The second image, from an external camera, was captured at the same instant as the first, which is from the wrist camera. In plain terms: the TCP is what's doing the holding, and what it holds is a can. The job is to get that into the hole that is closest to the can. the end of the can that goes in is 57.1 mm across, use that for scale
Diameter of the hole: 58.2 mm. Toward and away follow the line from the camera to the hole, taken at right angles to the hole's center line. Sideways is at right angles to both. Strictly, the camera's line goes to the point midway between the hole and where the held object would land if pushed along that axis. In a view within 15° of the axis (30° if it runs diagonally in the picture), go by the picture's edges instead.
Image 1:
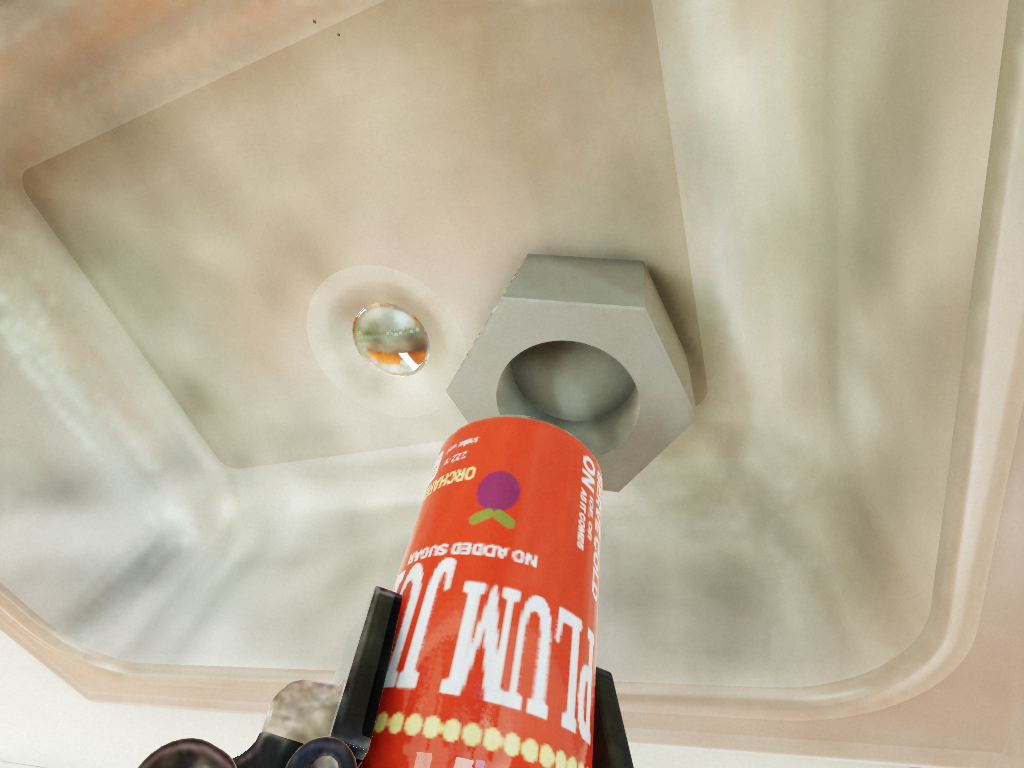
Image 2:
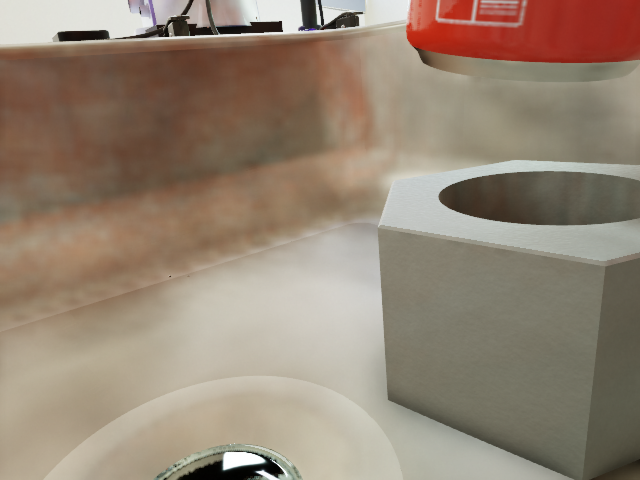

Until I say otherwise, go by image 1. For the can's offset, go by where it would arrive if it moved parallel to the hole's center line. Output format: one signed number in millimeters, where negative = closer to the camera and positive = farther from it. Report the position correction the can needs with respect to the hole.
-4
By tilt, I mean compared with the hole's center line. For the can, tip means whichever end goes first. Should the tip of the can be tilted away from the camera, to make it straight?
Yes
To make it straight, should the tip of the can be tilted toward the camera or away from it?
The tip should be tilted 11° away from the camera.
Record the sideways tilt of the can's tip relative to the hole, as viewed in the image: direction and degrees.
Left, 4°
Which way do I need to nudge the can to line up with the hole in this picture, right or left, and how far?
Right, 11 mm
